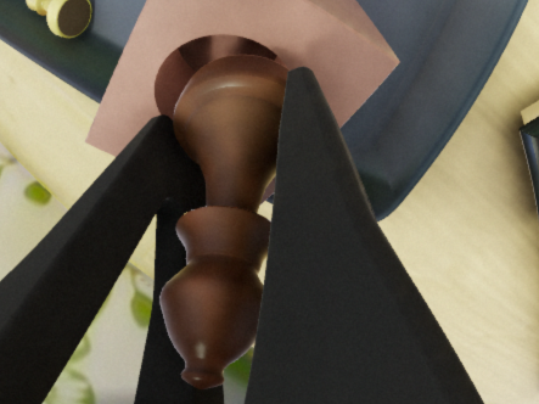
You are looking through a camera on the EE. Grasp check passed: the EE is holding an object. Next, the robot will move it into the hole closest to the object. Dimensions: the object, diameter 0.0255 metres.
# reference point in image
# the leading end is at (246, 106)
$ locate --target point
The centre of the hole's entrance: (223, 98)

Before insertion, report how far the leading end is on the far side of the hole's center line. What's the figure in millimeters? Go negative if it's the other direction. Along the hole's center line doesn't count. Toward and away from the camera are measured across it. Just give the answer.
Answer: -0.6
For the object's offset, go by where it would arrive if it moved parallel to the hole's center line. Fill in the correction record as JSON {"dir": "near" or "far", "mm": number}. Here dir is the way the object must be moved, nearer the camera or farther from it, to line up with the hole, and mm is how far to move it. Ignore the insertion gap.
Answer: {"dir": "far", "mm": 0.6}
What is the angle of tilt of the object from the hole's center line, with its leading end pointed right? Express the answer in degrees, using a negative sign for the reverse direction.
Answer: 4.4
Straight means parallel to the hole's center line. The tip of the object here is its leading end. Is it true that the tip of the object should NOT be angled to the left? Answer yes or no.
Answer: no
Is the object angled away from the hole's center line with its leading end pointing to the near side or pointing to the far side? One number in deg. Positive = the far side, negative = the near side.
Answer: -1.5
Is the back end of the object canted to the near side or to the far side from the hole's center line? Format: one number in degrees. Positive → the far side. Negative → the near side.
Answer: 1.5
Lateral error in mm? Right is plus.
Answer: 4.4 mm
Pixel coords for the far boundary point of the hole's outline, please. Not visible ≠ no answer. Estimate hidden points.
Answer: (222, 149)
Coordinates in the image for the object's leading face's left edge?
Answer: (184, 100)
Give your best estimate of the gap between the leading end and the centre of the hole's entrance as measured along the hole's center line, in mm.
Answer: 3.2 mm
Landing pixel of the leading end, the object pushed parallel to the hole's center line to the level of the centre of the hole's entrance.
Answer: (246, 96)
